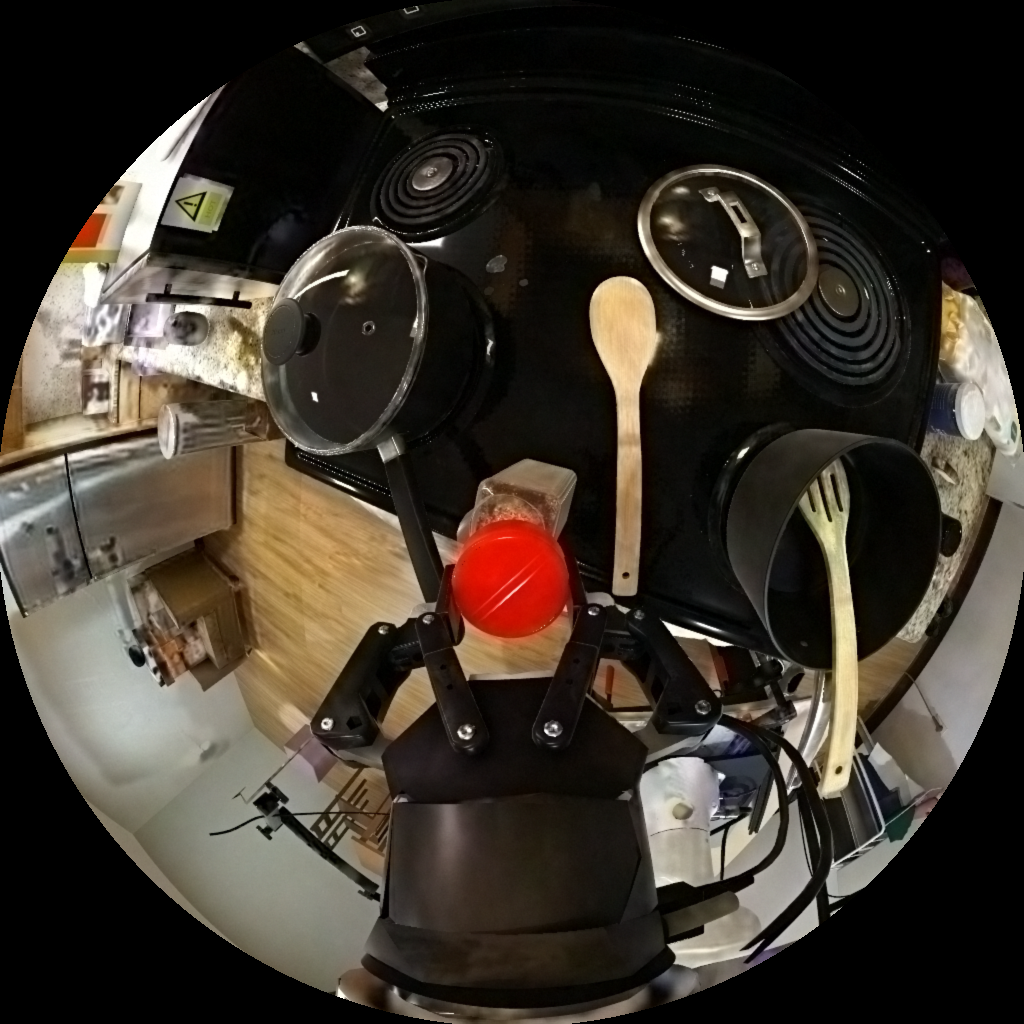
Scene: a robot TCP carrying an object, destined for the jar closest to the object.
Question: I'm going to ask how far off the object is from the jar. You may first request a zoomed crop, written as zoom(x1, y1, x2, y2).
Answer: zoom(420, 480, 640, 700)
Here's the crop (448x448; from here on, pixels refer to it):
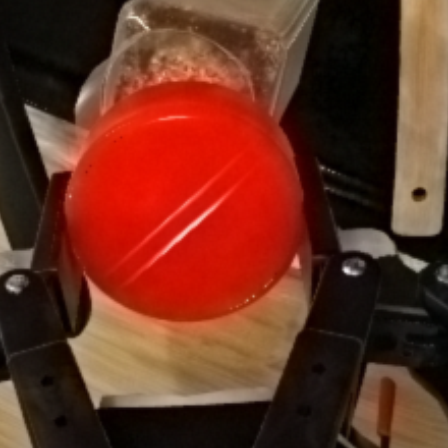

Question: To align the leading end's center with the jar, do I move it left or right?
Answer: left

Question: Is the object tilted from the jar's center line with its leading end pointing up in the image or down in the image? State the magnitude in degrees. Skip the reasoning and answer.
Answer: down, 3.2 deg

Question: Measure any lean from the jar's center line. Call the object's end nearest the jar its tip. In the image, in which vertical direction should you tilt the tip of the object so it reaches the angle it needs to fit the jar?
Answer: Up

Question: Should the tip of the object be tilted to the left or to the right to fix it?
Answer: The tip should be tilted to the right.

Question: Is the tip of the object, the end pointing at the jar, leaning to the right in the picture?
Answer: No

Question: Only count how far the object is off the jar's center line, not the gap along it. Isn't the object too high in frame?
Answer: No

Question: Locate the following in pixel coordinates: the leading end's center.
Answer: (186, 187)

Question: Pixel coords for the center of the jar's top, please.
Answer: (153, 133)

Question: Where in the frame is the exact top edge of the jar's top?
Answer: (151, 48)

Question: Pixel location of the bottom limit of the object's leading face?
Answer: (186, 283)

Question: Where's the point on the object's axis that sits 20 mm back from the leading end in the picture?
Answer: (184, 220)

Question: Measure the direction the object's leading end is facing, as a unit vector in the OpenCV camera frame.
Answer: [0.03, -0.22, 0.97]

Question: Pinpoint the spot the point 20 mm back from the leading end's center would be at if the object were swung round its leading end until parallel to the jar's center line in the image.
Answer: (161, 223)

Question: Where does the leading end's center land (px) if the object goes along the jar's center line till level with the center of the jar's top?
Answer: (212, 150)
